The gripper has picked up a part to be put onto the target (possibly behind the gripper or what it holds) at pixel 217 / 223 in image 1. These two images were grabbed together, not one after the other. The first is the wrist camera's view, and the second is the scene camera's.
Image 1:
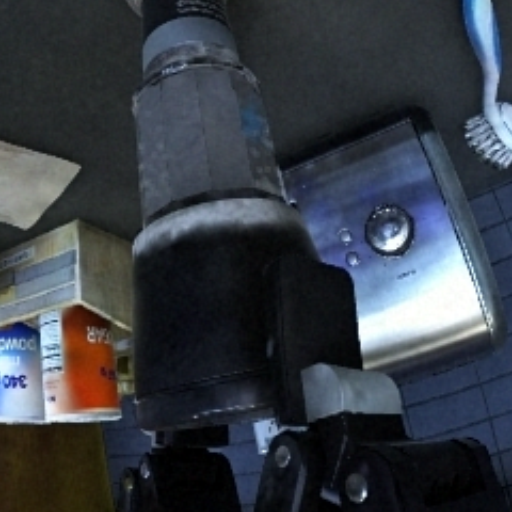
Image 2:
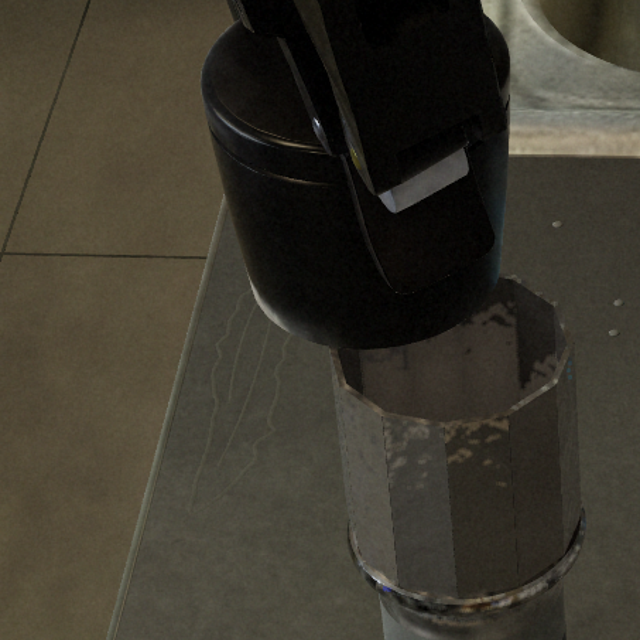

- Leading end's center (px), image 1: (219, 238)
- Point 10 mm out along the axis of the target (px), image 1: (222, 251)
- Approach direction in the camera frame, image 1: [-0.19, -0.83, 0.52]
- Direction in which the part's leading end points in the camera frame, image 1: [-0.20, -0.83, 0.53]
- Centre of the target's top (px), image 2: (450, 343)
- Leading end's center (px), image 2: (376, 273)
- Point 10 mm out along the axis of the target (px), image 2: (447, 305)
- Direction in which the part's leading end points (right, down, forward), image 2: [0.04, 0.76, 0.64]
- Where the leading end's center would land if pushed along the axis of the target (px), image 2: (380, 318)
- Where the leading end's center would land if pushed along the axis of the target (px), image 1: (213, 201)
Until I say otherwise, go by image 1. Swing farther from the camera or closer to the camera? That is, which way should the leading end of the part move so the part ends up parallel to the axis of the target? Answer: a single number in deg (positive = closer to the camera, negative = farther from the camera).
0
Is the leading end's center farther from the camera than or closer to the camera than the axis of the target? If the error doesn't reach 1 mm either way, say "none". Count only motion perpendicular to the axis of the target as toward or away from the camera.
Closer
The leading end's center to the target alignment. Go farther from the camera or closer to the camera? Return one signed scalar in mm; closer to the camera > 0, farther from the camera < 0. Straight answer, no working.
-16.8
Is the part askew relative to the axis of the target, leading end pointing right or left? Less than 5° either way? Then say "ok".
ok
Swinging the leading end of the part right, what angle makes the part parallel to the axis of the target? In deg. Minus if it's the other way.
0
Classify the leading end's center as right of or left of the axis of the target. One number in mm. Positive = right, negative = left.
-0.2
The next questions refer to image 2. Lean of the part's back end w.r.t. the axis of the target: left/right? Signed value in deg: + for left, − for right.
0
